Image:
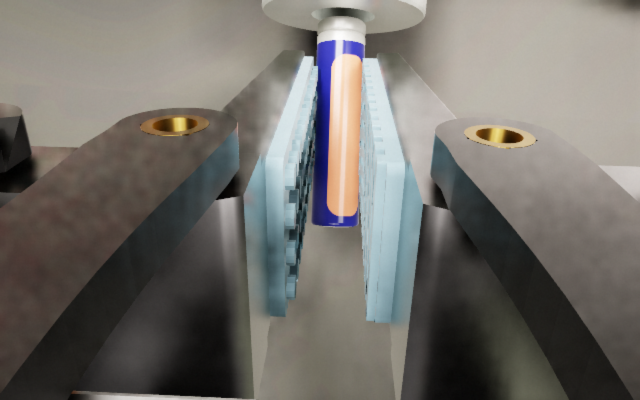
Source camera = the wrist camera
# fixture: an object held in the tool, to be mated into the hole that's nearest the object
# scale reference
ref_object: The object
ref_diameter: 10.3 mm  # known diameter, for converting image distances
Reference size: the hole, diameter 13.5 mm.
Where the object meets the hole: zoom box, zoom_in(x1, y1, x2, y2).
zoom_in(230, 0, 460, 230)
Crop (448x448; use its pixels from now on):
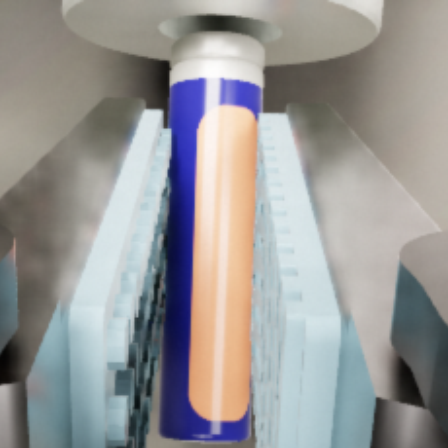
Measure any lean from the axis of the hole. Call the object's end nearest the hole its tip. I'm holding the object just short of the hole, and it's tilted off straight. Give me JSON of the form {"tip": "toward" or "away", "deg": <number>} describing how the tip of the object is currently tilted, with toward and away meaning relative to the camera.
{"tip": "away", "deg": 3.9}
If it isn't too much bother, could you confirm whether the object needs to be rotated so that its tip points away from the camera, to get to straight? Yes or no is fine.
No
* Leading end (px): (218, 35)
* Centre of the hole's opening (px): (220, 31)
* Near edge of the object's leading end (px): (218, 20)
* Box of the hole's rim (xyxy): [158, 14, 281, 46]
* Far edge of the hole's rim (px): (219, 45)
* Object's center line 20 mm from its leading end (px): (211, 218)
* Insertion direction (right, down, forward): [0.05, -0.99, -0.10]
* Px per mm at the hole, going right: 9.1
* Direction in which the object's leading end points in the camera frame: [0.03, -1.00, -0.03]
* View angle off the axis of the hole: 76.1 degrees
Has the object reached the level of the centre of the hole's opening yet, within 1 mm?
Yes
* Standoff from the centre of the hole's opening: 0.5 mm
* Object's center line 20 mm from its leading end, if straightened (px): (207, 219)
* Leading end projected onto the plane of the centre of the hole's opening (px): (218, 31)
